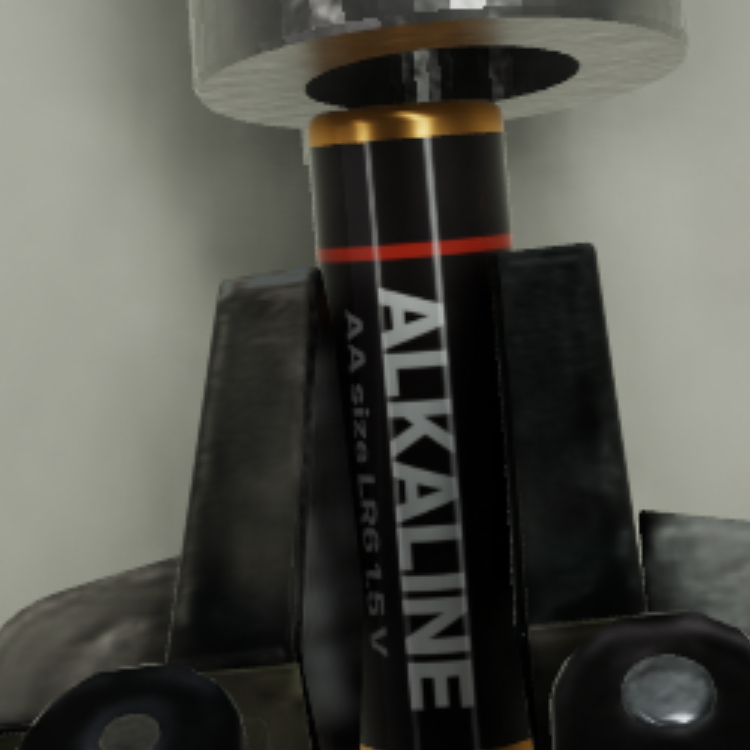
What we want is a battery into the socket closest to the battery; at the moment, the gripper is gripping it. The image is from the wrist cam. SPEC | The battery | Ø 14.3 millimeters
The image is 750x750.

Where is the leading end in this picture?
[403, 106]

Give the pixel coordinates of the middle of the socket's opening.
[442, 79]

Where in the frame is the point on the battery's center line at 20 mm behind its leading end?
[426, 387]

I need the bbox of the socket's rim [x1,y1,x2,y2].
[305, 45, 580, 110]

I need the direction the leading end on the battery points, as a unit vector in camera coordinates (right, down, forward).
[-0.08, -1.00, 0.03]

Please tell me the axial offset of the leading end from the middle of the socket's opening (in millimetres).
1.4

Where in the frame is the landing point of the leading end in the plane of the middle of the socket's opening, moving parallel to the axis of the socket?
[402, 88]

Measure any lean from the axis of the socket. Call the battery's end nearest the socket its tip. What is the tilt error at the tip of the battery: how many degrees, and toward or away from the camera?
10° toward the camera

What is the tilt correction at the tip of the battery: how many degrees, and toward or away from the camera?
10° away from the camera

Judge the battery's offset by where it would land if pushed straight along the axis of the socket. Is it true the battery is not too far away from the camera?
No

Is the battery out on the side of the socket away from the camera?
Yes

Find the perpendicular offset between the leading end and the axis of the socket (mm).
3.3
